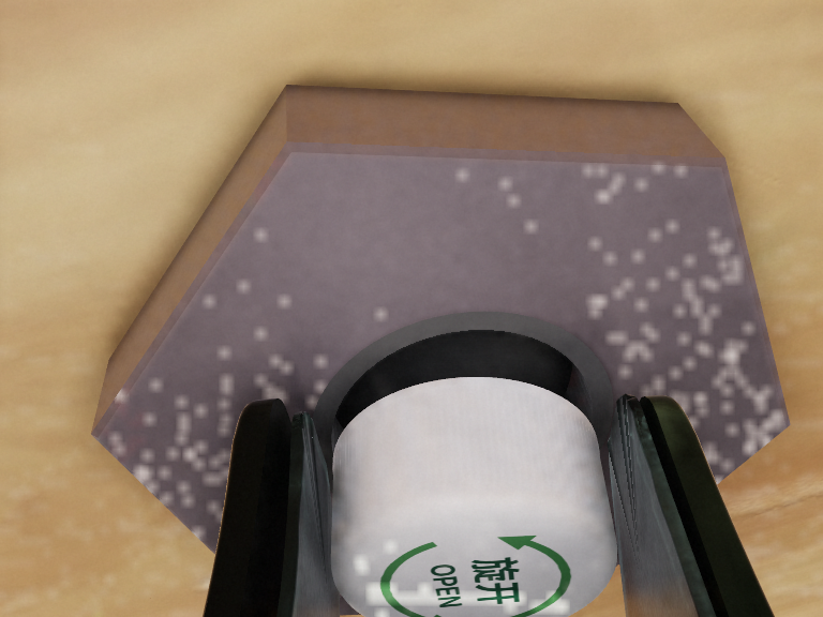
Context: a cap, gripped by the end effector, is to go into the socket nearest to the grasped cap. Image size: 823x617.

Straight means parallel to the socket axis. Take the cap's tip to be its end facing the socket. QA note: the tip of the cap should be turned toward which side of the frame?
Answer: Left

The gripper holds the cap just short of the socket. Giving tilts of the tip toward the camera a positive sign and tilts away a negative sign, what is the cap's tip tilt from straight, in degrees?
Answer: +6.7°

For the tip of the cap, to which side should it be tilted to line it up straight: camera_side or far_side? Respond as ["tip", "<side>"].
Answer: ["tip", "far_side"]

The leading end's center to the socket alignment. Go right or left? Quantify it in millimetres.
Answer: 0.5 mm right
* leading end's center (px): (465, 461)
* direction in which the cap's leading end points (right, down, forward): [-0.03, -0.71, 0.70]
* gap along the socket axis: 4.7 mm
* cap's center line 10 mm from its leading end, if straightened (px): (480, 531)
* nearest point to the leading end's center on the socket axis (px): (470, 462)
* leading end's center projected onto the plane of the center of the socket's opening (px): (458, 432)
